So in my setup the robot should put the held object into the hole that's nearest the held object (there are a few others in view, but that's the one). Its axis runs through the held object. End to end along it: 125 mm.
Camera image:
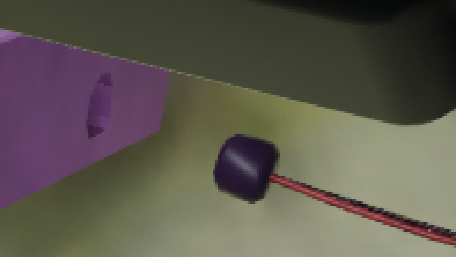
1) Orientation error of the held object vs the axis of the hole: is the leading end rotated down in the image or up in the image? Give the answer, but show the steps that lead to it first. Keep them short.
Leading end at (221, 160)
20 mm back along its center line: (414, 224)
If it were straight, that would be at (417, 210)
The difference has a component of 14.4 px down in the image
At about 10.41 px/mm, that's 14.4 / 10.41 = 1.4 mm
Its back end leans asin(1.4 / 20) = 4° that way, so its leading end points up in the image
So: up
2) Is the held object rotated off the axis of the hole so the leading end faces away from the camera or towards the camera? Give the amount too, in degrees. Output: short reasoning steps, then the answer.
If it were straight, the held object would be seen about 76° from end-on
It's seen about 78° from end-on
Its back end leans 78 - 76 = 2° away from the camera, so its leading end points towards the camera
So: towards, 2°
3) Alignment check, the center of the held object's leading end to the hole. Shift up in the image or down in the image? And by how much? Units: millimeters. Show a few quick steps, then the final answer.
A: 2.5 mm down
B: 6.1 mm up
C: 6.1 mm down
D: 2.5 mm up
Leading end at (221, 160), hole at (101, 104)
Gap along the axis ≈ 13.9 mm
Pushed straight in, it lands at (90, 127)
Its miss has a component of 24.6 px down in the image
Scale that way ≈ 10.0 px/mm
Offset = 24.6 / 10.0 = 2.5 mm
So: D
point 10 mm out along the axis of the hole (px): (194, 127)
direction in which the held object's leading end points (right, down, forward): [-0.92, -0.31, 0.25]
